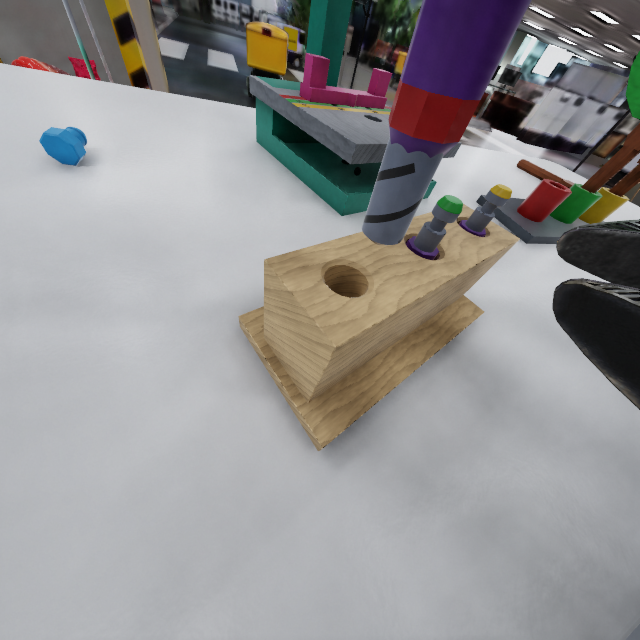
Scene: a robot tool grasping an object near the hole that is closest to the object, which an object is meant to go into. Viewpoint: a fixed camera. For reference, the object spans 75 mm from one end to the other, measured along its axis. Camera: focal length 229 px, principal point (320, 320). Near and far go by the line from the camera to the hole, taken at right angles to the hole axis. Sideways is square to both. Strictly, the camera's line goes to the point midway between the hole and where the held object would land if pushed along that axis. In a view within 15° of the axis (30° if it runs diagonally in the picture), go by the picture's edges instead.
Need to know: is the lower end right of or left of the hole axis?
right

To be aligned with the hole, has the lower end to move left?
yes

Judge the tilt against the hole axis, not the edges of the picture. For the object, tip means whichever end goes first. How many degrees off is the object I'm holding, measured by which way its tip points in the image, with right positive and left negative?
3°

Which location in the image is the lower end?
(378, 241)

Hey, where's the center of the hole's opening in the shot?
(347, 277)

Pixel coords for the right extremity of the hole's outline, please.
(372, 287)

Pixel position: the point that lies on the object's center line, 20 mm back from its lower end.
(409, 163)

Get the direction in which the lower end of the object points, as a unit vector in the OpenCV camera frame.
[-0.14, 0.59, 0.79]

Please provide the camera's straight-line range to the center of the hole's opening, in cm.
8.3 cm

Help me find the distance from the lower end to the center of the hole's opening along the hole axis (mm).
17.1

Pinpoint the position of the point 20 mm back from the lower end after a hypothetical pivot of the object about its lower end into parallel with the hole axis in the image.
(414, 164)

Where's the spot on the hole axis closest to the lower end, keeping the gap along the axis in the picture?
(364, 234)

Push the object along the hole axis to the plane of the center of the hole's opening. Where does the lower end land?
(359, 283)
